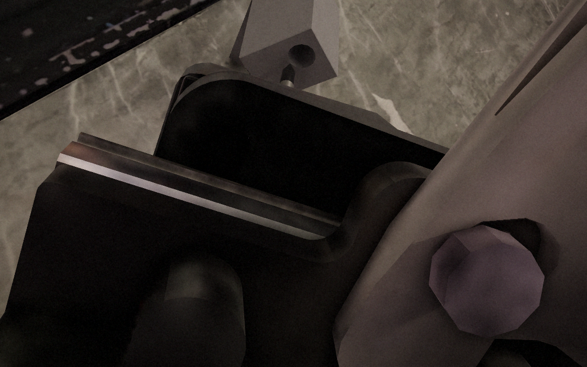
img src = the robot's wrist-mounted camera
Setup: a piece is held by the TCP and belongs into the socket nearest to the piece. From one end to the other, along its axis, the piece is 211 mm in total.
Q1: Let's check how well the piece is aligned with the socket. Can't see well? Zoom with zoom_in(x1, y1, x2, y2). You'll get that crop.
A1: zoom_in(250, 10, 350, 110)
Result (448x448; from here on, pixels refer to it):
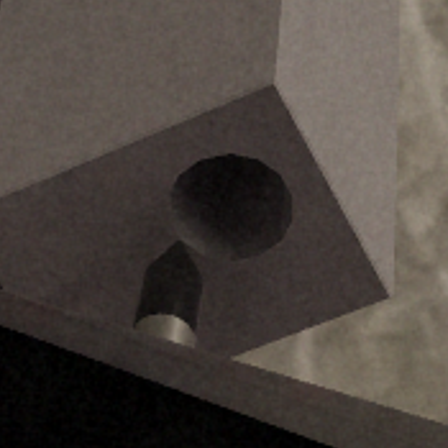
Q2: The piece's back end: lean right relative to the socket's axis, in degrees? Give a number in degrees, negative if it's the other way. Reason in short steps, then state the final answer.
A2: Leading end at [179, 244]
10 mm back along its center line: [168, 311]
If it were straight, that would be at [171, 305]
The difference has a component of 2.6 px left
At about 10.79 px/mm, that's 2.6 / 10.79 = 0.2 mm
Its back end leans asin(0.2 / 10) = 1° that way, so its leading end points right
Answer: -1
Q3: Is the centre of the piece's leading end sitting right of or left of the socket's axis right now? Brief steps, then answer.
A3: Leading end at [179, 244], socket at [230, 208]
Gap along the axis ≈ 3.3 mm
Pushed straight in, it lands at [181, 225]
Its miss has a component of 46.4 px left
Scale that way ≈ 10.44 px/mm
Offset = 46.4 / 10.44 = 4.4 mm
Answer: Left
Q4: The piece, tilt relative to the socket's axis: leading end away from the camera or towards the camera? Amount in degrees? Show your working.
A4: Leading end at [179, 244]
10 mm back along its center line: [168, 311]
If it were straight, that would be at [171, 305]
The difference has a component of 6.2 px away from the camera
At about 8.91 px/mm, that's 6.2 / 8.91 = 0.7 mm
Its back end leans asin(0.7 / 10) = 4° that way, so its leading end points towards the camera
Answer: Towards, 4°
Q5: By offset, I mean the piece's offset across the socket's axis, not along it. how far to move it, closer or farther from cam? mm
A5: closer, 2.5 mm
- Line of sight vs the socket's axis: 33°
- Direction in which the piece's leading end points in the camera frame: [0.10, -0.75, 0.65]
